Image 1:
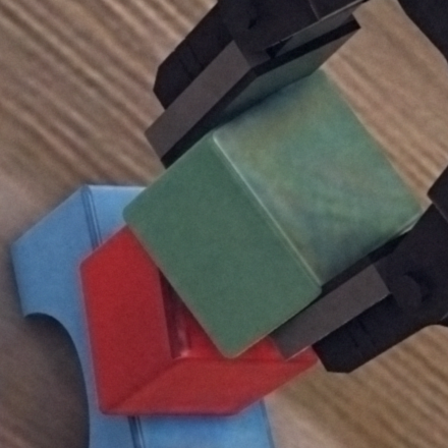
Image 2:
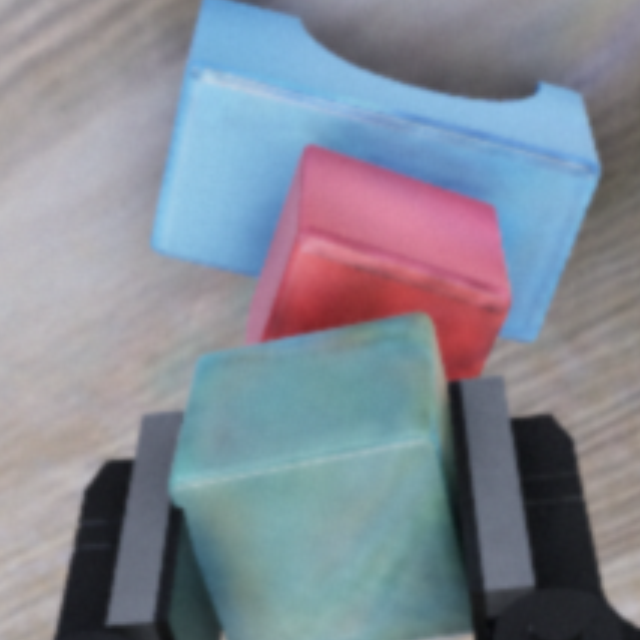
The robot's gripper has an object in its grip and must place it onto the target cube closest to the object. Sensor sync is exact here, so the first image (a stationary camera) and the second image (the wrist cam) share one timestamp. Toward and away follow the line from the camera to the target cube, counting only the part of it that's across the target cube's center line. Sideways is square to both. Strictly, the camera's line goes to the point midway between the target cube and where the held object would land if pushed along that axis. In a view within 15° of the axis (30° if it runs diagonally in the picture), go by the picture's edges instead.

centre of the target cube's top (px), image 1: [243, 278]
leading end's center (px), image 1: [226, 249]
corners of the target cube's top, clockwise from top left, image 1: [159, 192], [297, 207], [324, 362], [184, 356]
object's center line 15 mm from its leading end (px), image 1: [274, 212]
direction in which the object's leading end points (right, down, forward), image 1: [-0.58, 0.38, 0.72]
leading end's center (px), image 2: [337, 426]
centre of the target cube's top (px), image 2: [371, 362]
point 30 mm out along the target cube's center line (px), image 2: [375, 496]
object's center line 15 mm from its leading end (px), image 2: [335, 493]
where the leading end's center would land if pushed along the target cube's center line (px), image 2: [337, 399]
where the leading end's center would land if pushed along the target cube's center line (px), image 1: [206, 264]
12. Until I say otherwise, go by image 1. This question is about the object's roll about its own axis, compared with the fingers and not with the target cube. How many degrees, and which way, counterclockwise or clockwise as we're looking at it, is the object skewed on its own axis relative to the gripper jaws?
6 degrees counterclockwise
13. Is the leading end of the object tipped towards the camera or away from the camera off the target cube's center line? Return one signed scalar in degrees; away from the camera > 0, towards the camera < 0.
-1
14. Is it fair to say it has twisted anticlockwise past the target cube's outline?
Yes
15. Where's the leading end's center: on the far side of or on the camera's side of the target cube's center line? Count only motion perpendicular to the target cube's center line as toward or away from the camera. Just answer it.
camera's side
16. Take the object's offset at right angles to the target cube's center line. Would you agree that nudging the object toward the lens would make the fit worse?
Yes
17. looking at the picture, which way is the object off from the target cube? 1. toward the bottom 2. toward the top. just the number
2
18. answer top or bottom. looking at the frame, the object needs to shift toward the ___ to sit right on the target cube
bottom
